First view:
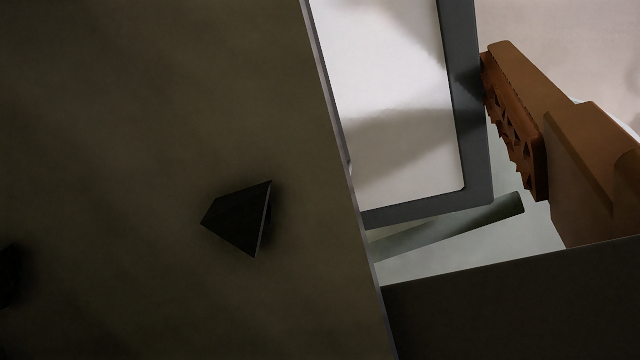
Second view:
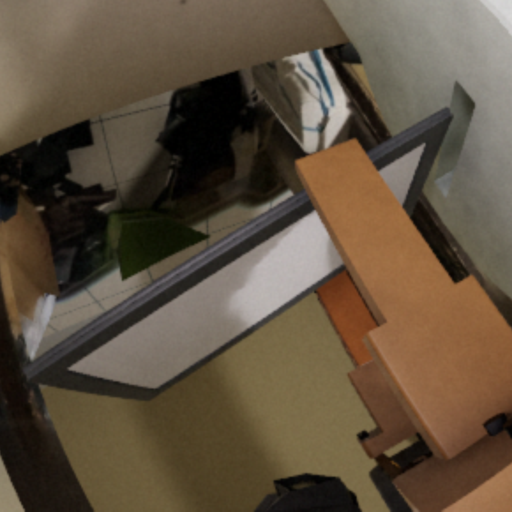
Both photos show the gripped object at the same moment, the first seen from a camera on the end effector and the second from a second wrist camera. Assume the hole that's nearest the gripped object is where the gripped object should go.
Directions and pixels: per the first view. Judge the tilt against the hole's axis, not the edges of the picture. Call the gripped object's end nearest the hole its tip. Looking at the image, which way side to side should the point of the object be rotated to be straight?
Right

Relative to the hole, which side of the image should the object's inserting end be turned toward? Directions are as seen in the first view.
Right

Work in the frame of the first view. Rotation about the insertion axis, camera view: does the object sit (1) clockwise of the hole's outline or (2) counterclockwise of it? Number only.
2

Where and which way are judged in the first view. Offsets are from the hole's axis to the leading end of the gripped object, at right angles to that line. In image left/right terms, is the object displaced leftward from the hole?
Yes

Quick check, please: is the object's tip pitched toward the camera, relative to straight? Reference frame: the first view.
No

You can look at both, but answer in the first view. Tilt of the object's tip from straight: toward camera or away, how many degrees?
Away, 12.4°

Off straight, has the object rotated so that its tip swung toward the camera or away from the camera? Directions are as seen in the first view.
Away from the camera

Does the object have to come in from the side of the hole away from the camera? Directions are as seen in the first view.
No

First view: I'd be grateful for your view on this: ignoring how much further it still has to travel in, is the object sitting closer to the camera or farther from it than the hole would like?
closer
